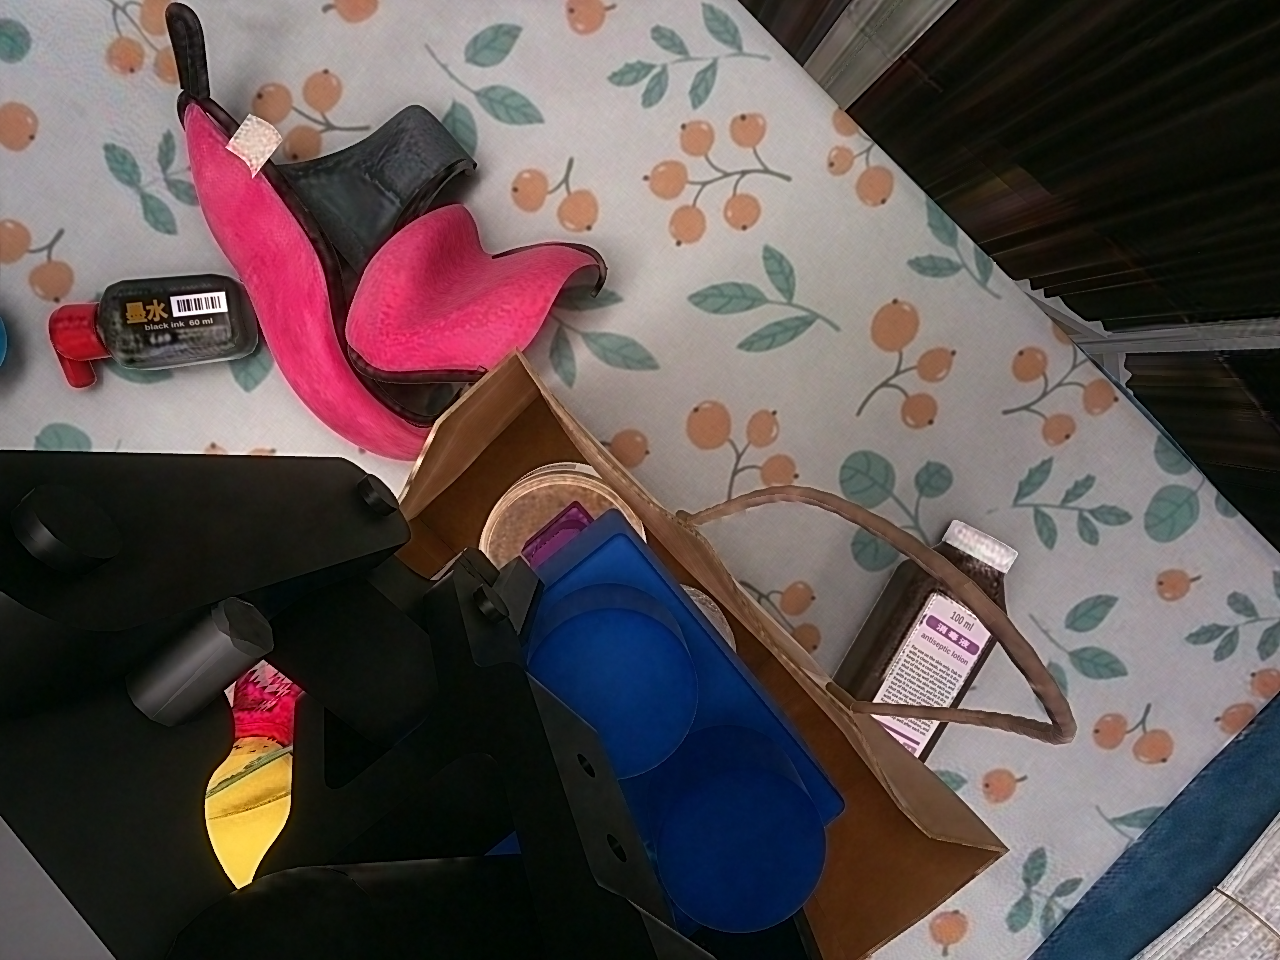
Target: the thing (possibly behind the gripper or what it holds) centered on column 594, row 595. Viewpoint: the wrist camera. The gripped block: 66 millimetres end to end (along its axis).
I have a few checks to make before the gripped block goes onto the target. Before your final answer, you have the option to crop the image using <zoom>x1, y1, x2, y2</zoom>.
<zoom>320, 270, 1010, 960</zoom>
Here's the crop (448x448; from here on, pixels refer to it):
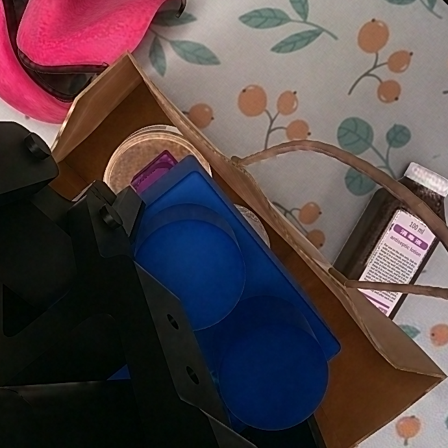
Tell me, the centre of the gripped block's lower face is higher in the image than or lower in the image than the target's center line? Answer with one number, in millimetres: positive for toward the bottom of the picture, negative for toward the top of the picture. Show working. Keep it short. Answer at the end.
Leading end at x=176, y=287, target at x=178, y=211
Gap along the axis ≈ 156.5 mm
Pushed straight on, it lands at x=178, y=187
Its miss has a component of 24.2 px toward the top of the picture
Scale that way ≈ 1.59 px/mm
Offset = 24.2 / 1.59 = 15.2 mm
Answer: -15.2
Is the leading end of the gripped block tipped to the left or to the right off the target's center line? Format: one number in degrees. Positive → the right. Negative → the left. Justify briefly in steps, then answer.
Leading end at x=176, y=287
10 mm back along its center line: x=177, y=299
If it were straight, that would be at x=176, y=299
The difference has a component of 0.6 px to the right
At about 3.29 px/mm, that's 0.6 / 3.29 = 0.2 mm
Its tail end leans asin(0.2 / 10) = 1° that way, so its leading end points to the left
Answer: -1
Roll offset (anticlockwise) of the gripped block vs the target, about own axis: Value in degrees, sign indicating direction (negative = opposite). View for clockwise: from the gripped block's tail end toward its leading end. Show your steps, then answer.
Across its leading end, its midline runs from x=101, y=347 to x=251, y=226
Matched to the target, that would run from x=103, y=349 to x=250, y=224
So it's rolled about 1° clockwise
Answer: -1
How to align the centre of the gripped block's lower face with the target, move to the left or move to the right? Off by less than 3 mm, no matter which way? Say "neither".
neither
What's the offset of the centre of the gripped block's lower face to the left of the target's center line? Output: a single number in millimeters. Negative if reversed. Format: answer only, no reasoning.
-0.4
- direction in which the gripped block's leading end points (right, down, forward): [-0.07, -0.08, 0.99]
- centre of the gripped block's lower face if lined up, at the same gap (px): x=175, y=331
